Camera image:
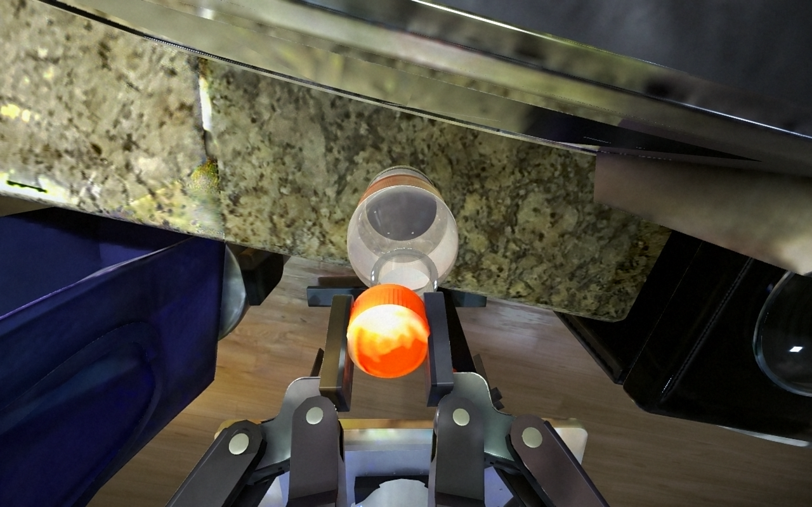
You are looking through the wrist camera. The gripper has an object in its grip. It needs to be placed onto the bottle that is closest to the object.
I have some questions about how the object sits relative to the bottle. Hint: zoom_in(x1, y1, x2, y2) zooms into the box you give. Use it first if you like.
zoom_in(310, 230, 470, 390)
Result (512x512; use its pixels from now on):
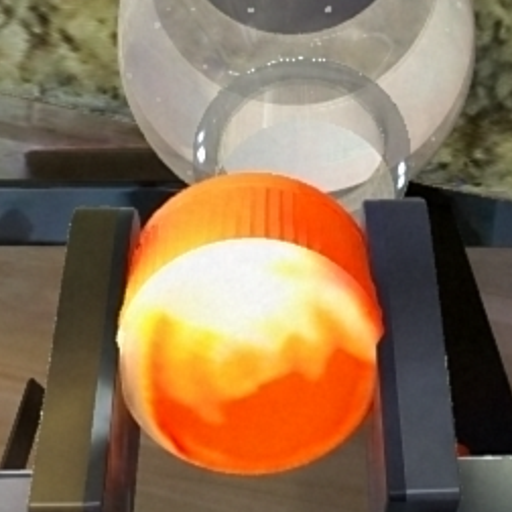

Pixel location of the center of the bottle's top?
x=302, y=163

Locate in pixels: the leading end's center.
x=252, y=286

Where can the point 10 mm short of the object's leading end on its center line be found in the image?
x=251, y=331

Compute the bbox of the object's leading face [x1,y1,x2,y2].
[127, 172, 374, 392]

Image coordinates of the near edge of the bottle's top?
x=303, y=58

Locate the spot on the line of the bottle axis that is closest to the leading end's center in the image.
x=307, y=287

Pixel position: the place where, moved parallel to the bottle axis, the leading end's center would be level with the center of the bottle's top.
x=257, y=162

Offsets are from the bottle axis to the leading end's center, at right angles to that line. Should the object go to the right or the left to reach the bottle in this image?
The right

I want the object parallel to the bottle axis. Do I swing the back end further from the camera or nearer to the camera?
further

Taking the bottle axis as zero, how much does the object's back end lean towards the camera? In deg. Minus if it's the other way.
2

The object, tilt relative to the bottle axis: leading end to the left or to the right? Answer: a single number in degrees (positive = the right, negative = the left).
-1

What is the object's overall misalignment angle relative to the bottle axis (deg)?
3 degrees
